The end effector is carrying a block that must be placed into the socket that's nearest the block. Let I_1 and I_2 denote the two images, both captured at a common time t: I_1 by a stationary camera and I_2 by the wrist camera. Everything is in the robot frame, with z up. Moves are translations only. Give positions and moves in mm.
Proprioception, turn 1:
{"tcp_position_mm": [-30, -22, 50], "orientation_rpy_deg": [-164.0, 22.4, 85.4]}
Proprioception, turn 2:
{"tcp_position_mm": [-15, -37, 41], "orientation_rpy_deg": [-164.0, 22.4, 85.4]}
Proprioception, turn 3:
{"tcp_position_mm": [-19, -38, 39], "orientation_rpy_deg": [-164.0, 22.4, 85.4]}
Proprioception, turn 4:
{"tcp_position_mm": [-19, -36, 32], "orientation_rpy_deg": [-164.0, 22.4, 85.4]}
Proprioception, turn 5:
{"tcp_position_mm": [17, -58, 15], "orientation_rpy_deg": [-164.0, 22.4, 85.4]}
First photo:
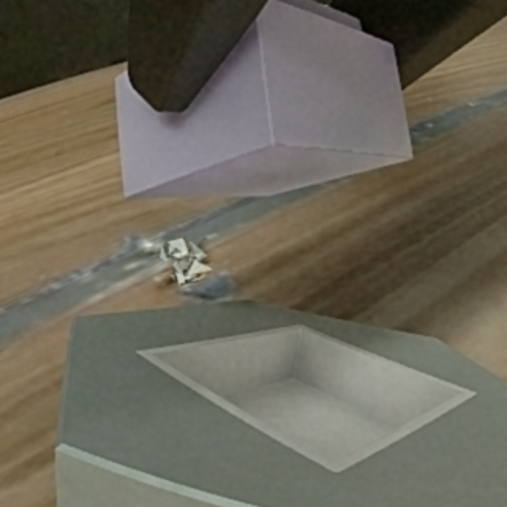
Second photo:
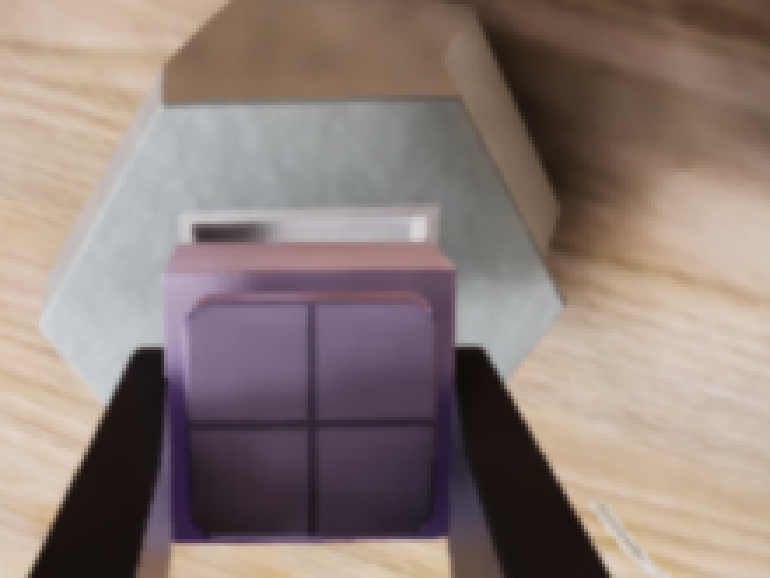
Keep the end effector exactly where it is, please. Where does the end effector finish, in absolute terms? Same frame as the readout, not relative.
[17, -58, 15]
